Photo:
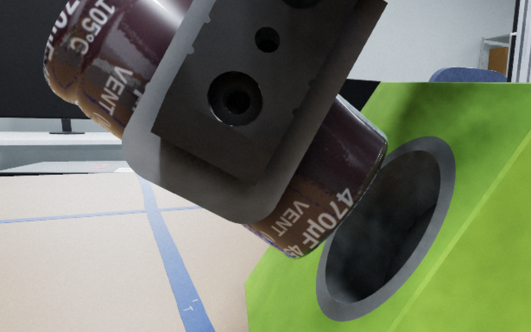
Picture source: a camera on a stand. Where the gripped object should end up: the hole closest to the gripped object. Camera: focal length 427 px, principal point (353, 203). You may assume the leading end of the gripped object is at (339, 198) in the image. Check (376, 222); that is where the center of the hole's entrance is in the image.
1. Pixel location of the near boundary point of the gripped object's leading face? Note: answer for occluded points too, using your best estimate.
(357, 207)
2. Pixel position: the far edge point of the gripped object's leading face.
(327, 191)
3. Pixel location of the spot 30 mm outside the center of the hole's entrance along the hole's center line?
(251, 142)
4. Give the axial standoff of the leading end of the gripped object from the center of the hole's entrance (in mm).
9.9 mm
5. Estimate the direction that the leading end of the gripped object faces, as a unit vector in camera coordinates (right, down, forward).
[0.77, 0.60, 0.24]
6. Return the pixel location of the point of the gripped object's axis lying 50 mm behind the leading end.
(113, 22)
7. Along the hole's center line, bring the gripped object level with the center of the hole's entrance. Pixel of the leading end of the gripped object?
(377, 222)
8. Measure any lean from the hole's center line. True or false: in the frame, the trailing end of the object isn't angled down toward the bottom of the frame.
True
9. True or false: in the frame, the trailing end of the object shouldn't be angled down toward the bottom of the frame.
False
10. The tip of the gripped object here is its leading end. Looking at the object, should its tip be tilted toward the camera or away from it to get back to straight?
away
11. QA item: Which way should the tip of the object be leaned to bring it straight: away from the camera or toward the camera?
The tip should be leaned 8.1° away from the camera.
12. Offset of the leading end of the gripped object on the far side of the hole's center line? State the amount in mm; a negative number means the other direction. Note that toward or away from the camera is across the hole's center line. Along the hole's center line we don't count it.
-0.2
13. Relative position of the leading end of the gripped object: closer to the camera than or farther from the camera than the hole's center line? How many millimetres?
Closer, 0.2 mm
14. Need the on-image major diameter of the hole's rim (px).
174 px
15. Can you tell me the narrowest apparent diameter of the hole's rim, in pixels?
78 px
